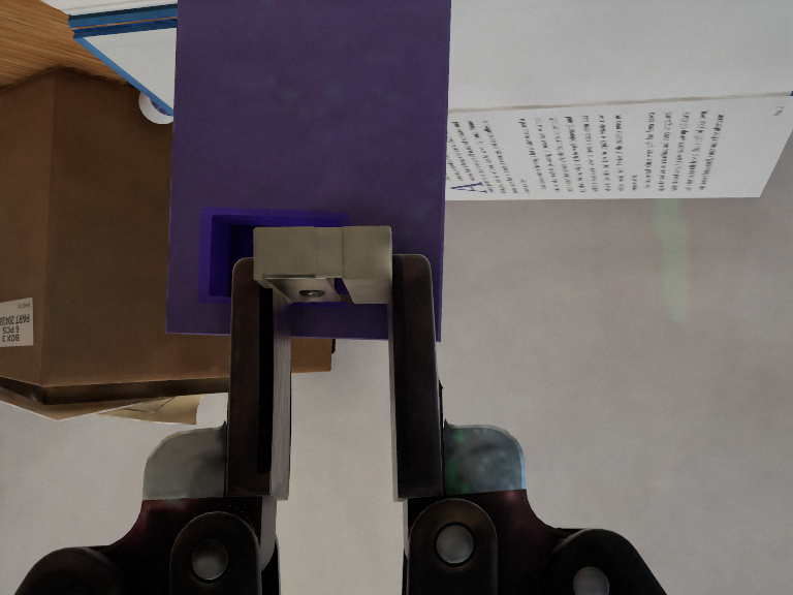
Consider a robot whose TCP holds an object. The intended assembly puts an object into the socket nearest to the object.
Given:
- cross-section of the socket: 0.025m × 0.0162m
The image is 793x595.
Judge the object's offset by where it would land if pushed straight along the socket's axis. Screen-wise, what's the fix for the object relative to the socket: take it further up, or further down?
Take it further up on the screen.
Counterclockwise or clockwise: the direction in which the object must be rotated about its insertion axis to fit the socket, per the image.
clockwise
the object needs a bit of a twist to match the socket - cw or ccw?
cw
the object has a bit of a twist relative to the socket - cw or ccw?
ccw
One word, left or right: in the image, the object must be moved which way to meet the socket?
left
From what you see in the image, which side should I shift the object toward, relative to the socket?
The left
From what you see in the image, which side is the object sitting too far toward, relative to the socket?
The right
